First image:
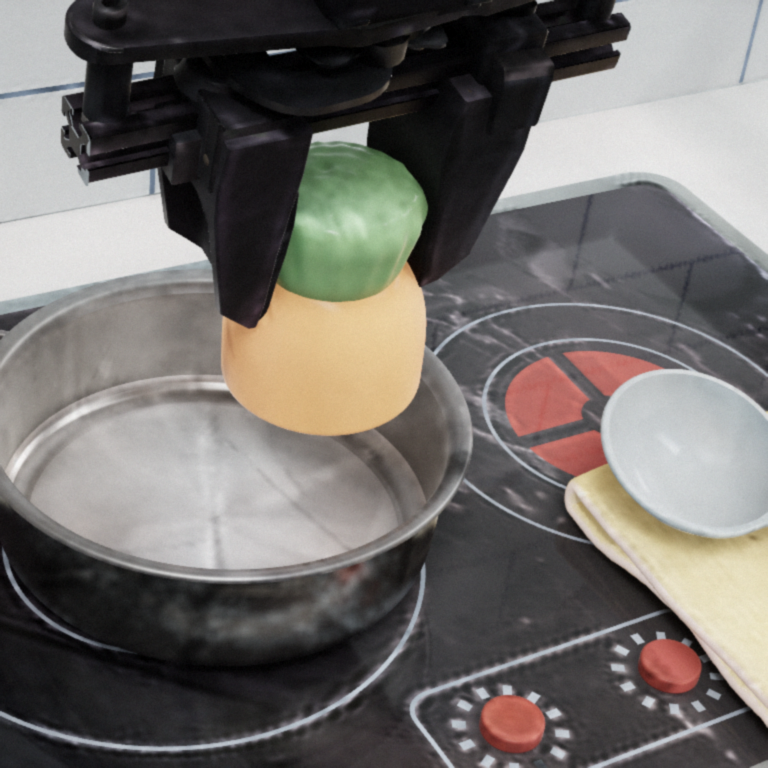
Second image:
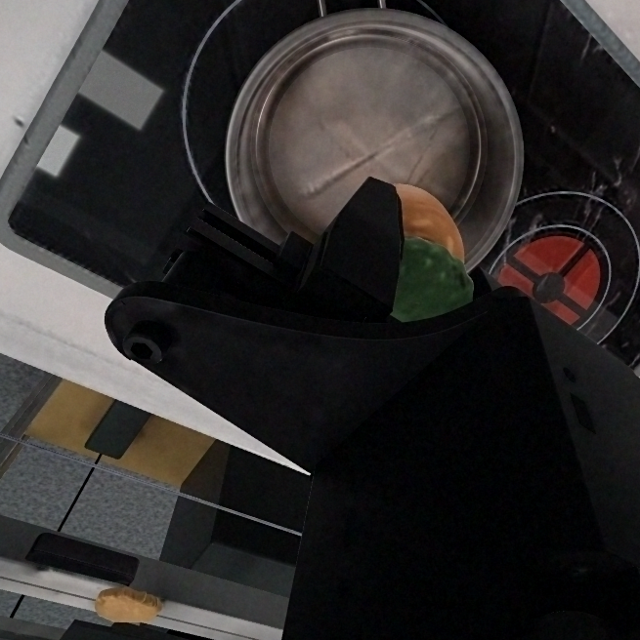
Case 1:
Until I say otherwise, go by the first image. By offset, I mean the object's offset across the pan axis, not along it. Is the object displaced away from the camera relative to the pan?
No
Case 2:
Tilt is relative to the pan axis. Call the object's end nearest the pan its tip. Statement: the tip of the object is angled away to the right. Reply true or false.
true
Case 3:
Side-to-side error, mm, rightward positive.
17.8 mm
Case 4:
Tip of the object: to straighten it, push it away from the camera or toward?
Toward
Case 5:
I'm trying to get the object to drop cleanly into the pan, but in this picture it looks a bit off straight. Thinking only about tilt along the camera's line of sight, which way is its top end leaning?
Toward the camera
